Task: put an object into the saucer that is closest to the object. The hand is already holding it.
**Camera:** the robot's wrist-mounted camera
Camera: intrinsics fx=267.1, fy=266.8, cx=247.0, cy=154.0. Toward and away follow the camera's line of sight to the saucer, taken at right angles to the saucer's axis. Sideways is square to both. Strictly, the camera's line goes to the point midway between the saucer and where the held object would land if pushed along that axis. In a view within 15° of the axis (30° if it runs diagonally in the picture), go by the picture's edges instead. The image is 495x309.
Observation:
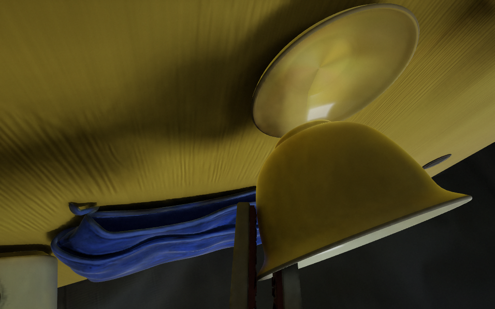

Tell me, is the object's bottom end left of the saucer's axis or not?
yes

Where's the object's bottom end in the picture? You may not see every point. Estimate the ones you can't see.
(303, 139)

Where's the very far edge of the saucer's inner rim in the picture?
(344, 119)

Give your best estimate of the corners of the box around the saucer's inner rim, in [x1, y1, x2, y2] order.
[255, 10, 415, 136]

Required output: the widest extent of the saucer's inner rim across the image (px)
184

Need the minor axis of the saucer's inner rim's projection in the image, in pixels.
88

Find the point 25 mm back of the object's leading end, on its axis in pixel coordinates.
(324, 181)

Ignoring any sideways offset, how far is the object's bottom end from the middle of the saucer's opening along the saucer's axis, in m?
0.0236 m

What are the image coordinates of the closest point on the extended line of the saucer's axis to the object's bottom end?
(352, 121)

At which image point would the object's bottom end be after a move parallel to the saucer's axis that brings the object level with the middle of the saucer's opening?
(286, 105)

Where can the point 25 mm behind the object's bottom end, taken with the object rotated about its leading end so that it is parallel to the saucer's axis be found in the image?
(325, 182)
